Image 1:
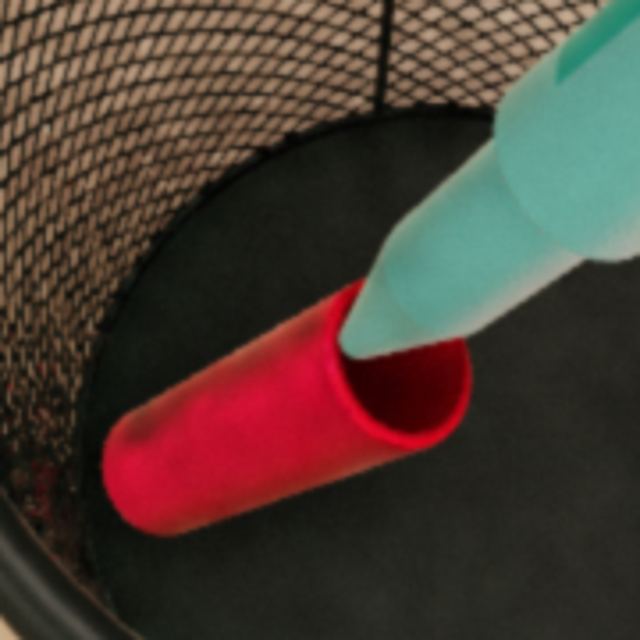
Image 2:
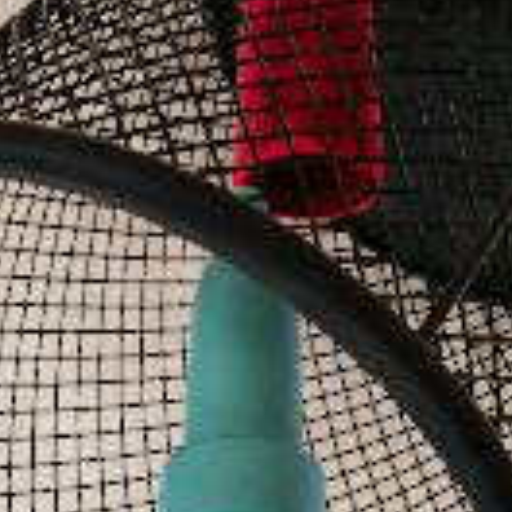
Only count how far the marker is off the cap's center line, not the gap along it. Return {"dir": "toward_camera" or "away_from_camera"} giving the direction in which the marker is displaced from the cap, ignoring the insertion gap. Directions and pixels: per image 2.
{"dir": "toward_camera"}
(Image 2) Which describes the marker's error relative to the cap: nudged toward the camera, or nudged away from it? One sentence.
It's nudged toward the camera.
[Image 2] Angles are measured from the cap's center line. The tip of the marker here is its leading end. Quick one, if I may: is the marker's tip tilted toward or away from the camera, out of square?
Away
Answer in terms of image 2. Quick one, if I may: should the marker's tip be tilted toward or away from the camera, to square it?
Toward
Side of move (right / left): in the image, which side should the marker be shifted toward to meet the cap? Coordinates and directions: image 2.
Right
